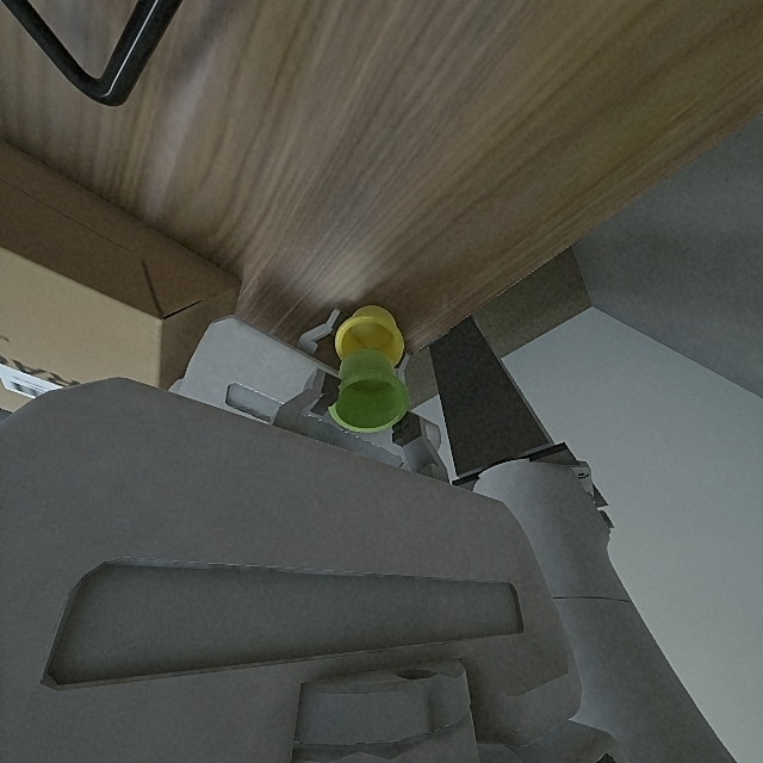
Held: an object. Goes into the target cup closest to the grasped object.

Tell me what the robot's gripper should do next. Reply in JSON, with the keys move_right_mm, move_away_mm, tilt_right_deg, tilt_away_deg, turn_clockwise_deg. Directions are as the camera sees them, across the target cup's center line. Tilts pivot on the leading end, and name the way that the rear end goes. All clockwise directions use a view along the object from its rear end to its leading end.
{"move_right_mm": -1.3, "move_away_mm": -7.1, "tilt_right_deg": -9, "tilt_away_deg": 3, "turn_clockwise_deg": 0}
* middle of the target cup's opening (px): (369, 348)
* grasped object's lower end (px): (366, 371)
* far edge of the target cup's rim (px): (365, 370)
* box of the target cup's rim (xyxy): [341, 321, 396, 370]
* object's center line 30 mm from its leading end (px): (369, 398)
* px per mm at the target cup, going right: 1.3
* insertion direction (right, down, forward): [0.05, -0.63, 0.78]
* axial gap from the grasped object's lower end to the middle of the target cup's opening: 21 mm
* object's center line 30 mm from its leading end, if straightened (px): (361, 398)
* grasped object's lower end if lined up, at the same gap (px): (366, 363)
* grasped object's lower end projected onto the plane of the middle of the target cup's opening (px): (369, 355)
